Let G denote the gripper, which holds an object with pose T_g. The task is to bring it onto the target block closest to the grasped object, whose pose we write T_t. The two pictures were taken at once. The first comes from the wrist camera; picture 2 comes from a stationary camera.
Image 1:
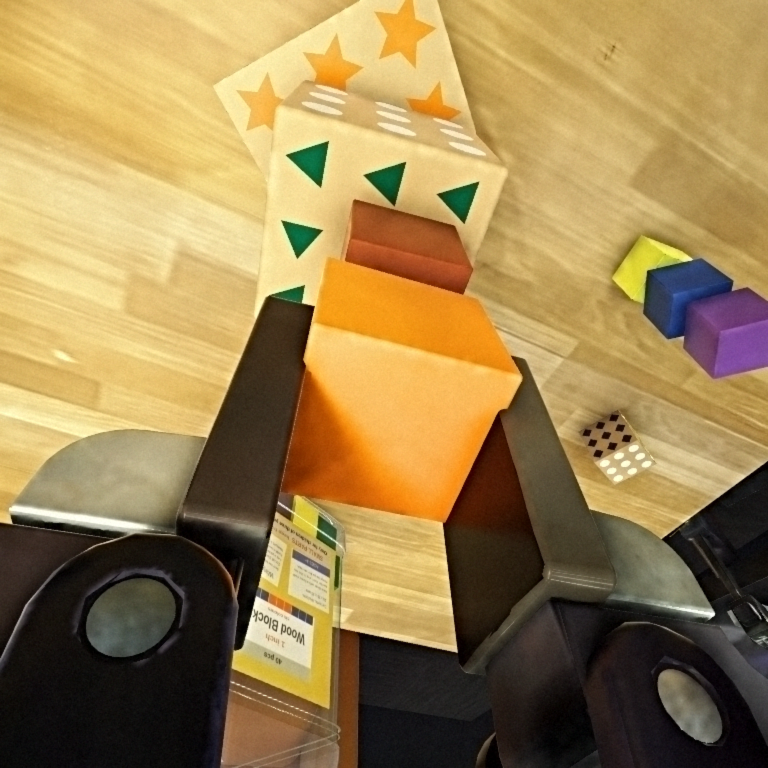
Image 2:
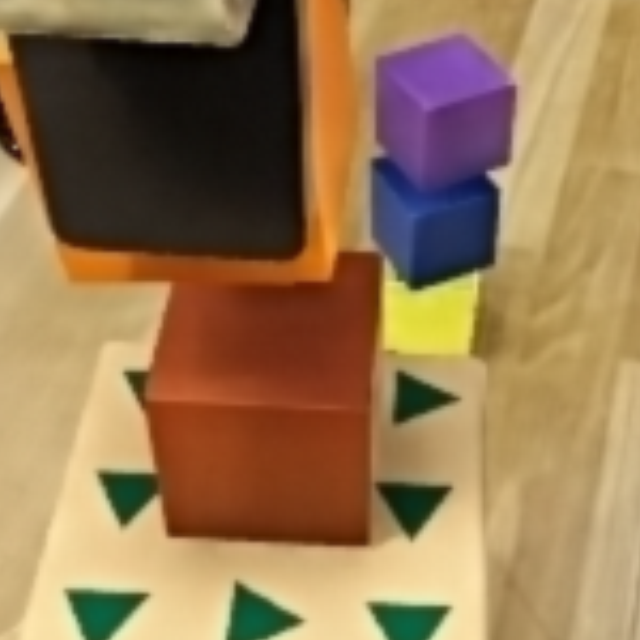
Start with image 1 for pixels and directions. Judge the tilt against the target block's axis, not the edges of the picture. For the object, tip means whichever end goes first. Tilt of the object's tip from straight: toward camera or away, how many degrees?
Away, 6°
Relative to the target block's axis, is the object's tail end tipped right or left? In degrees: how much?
right, 1°
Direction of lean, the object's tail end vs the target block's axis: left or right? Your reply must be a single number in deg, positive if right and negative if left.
1
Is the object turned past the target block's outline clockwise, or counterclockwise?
clockwise
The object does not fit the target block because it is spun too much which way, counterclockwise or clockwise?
clockwise
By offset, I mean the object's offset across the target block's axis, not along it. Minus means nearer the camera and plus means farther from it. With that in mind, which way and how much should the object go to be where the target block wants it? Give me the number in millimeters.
+4 mm
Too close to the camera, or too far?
Too close.
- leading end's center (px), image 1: (382, 346)
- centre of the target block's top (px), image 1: (396, 307)
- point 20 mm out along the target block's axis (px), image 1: (402, 361)
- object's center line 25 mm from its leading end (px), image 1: (389, 436)
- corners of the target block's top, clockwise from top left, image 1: (349, 237), (475, 268), (435, 366), (325, 343)
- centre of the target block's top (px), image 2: (269, 319)
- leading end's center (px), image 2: (222, 197)
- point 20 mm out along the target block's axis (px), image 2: (259, 181)
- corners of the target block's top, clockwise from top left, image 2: (181, 240), (385, 249), (370, 409), (139, 398)
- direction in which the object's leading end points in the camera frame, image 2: [0.09, 0.71, 0.69]
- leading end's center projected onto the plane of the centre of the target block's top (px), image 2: (237, 346)
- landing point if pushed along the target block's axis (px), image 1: (379, 290)
